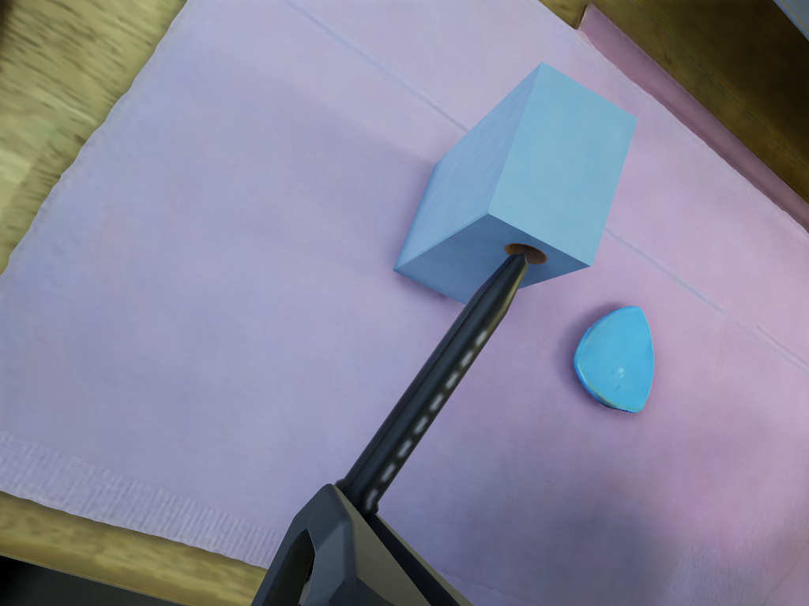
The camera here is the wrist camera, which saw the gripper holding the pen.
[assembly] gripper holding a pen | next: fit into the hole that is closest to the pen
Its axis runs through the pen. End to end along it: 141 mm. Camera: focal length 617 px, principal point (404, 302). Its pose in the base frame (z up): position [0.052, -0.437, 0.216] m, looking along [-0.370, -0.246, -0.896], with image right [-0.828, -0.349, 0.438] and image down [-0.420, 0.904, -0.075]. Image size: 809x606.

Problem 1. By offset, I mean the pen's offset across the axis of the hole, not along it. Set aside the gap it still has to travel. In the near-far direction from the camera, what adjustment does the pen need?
Move it farther from the camera.
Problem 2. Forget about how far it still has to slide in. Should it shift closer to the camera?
No
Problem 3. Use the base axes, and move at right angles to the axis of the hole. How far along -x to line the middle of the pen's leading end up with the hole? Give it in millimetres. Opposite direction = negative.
3
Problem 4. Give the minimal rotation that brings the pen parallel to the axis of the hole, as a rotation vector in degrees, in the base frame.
[11, 0, 11]
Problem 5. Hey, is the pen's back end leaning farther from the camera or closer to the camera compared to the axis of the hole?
Farther
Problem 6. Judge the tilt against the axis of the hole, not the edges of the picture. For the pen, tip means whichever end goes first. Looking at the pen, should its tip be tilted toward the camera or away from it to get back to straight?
away
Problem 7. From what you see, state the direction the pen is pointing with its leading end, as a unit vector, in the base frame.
[-0.18, -0.96, 0.20]
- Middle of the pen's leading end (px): (524, 253)
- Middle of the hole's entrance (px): (525, 253)
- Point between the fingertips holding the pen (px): (334, 513)
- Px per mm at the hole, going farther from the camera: 1.4
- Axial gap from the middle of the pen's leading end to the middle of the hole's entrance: 2 mm
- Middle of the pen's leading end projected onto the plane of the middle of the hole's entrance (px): (527, 245)
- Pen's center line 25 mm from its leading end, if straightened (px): (495, 337)
